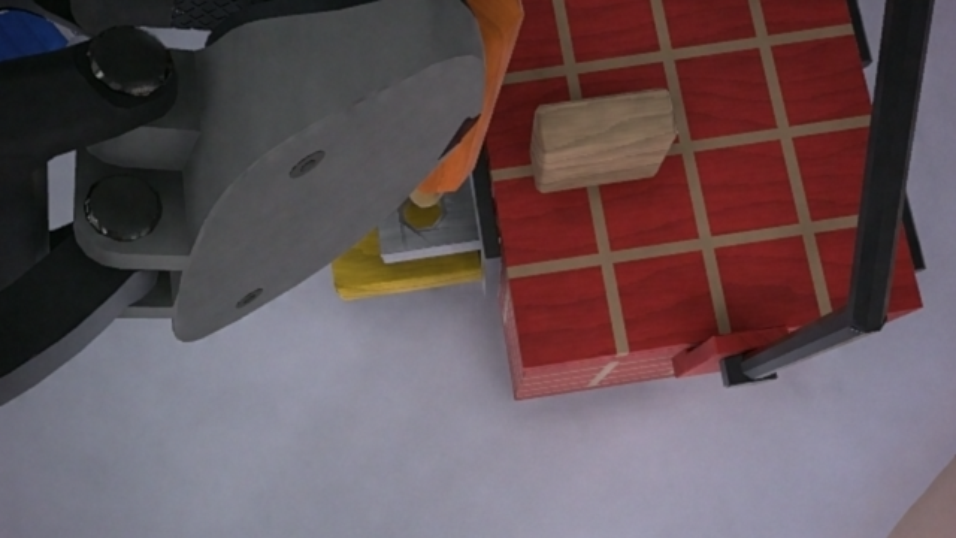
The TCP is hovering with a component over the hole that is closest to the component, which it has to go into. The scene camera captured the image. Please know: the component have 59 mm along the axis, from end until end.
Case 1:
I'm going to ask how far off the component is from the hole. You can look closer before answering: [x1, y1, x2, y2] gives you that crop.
[340, 140, 490, 290]
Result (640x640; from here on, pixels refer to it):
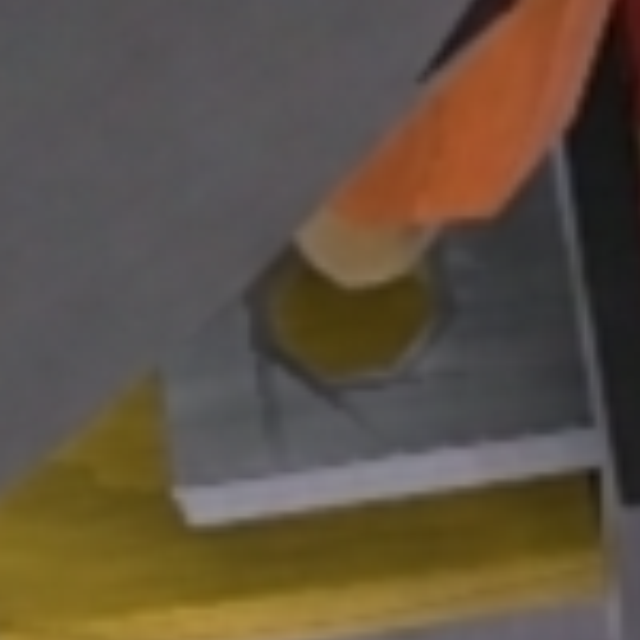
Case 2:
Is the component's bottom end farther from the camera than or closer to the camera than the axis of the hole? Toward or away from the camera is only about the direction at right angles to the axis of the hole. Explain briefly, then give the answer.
Bottom at [353, 252], hole at [347, 292]
Gap along the axis ≈ 11.2 mm
Pushed straight in, it lands at [368, 324]
Its miss has a component of 35.1 px closer to the camera
Scale that way ≈ 21.44 px/mm
Offset = 35.1 / 21.44 = 1.6 mm
Answer: closer
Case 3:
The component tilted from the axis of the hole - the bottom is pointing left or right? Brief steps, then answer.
Bottom at [353, 252]
10 mm back along its center line: [380, 143]
If it were straight, that would be at [338, 181]
The difference has a component of 48.6 px right
At about 24.98 px/mm, that's 48.6 / 24.98 = 1.9 mm
Its rear end leans asin(1.9 / 10) = 11° that way, so its bottom points left
Answer: left
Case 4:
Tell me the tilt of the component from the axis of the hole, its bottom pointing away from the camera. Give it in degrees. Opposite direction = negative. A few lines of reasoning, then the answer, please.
Bottom at [353, 252]
10 mm back along its center line: [380, 143]
If it were straight, that would be at [338, 181]
The difference has a component of 30.2 px farther from the camera
At about 23.84 px/mm, that's 30.2 / 23.84 = 1.3 mm
Its rear end leans asin(1.3 / 10) = 7° that way, so its bottom points closer to the camera
Answer: -7
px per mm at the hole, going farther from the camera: 21.4
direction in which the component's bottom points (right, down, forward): [-0.16, 0.37, 0.91]
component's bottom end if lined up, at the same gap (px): [331, 219]
